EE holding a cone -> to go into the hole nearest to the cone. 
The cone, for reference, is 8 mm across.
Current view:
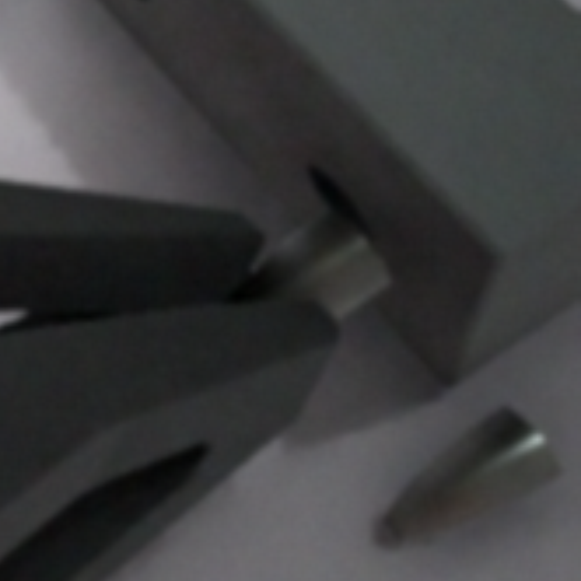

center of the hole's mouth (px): (339, 203)
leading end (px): (362, 243)
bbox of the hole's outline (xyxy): [307, 164, 373, 242]
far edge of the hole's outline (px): (331, 209)
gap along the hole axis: 2.0 mm
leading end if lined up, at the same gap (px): (321, 215)
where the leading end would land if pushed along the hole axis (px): (380, 230)
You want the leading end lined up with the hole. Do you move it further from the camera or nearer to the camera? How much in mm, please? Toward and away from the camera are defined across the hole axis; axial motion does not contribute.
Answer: further, 5.6 mm
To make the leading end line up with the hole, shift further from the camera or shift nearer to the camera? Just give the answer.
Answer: further
